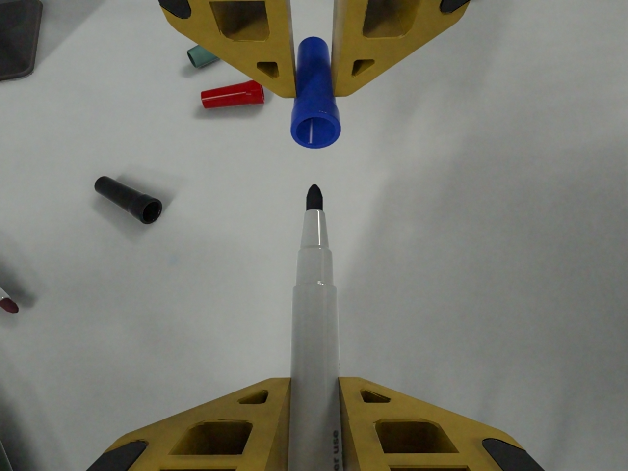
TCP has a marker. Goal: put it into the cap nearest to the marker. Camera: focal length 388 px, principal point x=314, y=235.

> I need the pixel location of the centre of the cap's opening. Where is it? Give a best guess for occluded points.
x=315, y=132
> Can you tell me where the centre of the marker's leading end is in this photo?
x=314, y=184
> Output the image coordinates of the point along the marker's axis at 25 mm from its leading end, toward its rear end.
x=314, y=272
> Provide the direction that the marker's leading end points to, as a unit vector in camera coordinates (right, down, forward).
[0.00, -0.94, 0.35]
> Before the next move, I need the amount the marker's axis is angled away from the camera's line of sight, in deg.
62
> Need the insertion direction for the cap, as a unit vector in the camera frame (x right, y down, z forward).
[-0.02, -0.87, 0.49]
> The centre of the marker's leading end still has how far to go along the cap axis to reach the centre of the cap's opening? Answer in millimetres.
11.6 mm
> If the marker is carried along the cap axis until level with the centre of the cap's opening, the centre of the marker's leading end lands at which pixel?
x=313, y=152
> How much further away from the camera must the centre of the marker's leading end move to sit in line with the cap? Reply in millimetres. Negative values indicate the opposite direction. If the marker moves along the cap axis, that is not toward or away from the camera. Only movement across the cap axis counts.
-8.2
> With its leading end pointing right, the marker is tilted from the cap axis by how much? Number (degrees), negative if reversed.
1
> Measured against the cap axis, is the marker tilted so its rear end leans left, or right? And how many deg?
1° left
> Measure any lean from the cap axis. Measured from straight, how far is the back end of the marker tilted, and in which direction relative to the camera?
9°, away from the camera
